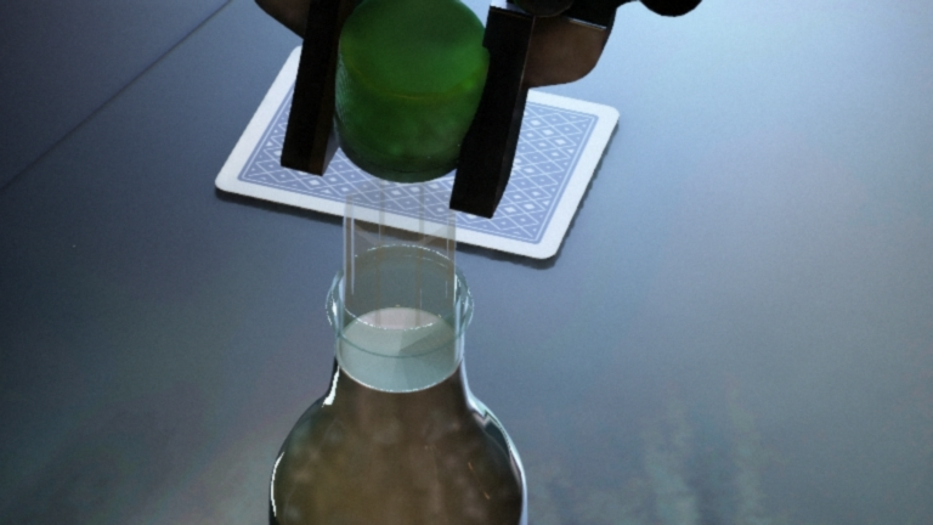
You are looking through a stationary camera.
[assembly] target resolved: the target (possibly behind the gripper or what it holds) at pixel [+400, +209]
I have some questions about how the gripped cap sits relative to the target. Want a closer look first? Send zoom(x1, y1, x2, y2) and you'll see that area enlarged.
zoom(160, 0, 580, 420)
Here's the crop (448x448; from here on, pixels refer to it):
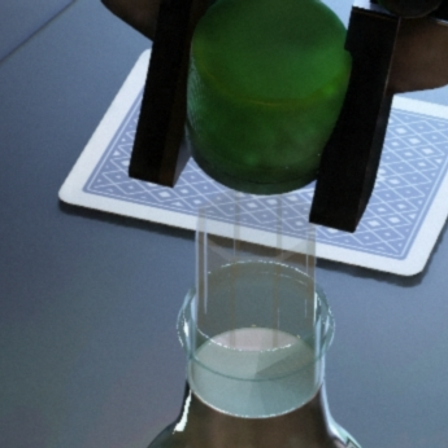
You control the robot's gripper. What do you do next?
Tilt the gripped cap's tail end 4 degrees left and 15 degrees away from the camera, pivoting on its bottom. Shift the gripped cap 4.8 mm towards the camera. Then guide it straight on.
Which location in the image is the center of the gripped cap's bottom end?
(261, 132)
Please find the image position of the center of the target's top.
(256, 223)
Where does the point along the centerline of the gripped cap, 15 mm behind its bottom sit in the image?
(268, 75)
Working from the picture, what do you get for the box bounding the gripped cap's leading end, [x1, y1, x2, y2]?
[183, 71, 339, 196]
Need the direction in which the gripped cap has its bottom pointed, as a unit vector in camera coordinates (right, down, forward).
[-0.09, 0.56, 0.82]
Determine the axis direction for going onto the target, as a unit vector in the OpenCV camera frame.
[-0.01, 0.76, 0.65]
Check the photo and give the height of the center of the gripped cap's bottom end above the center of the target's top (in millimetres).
14.8
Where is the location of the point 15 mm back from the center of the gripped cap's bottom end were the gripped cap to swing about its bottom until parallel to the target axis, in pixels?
(261, 57)
